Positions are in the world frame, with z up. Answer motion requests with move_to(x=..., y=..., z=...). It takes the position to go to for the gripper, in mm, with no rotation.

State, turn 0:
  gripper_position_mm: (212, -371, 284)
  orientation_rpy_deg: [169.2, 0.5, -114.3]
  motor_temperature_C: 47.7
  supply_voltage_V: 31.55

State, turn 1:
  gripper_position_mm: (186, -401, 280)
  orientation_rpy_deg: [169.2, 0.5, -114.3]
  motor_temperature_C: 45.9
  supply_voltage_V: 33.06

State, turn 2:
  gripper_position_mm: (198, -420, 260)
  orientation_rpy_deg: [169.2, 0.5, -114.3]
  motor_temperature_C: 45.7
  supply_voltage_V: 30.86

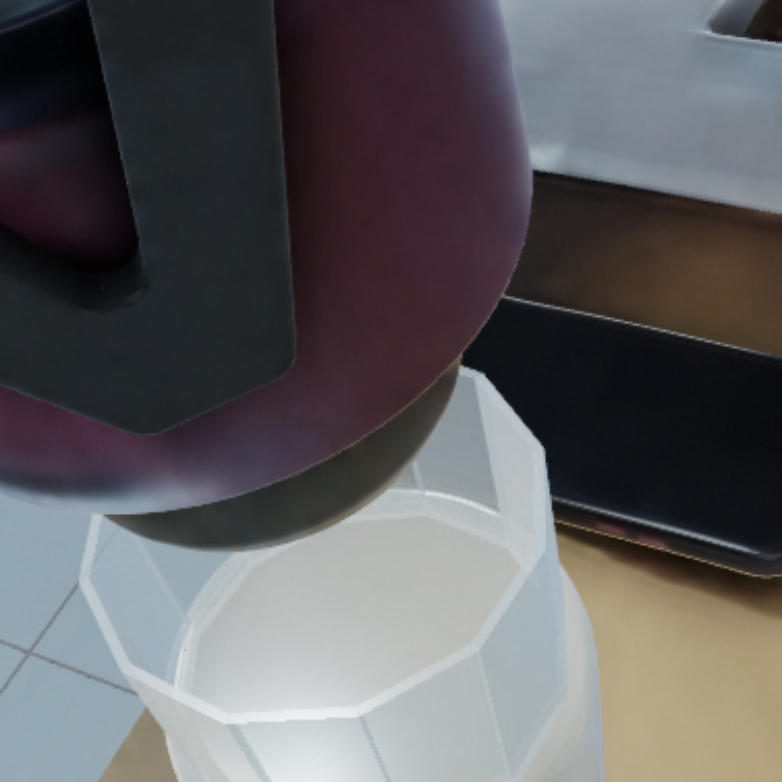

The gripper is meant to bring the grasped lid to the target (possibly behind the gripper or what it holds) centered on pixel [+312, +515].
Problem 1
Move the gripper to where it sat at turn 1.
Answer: move_to(x=186, y=-401, z=280)
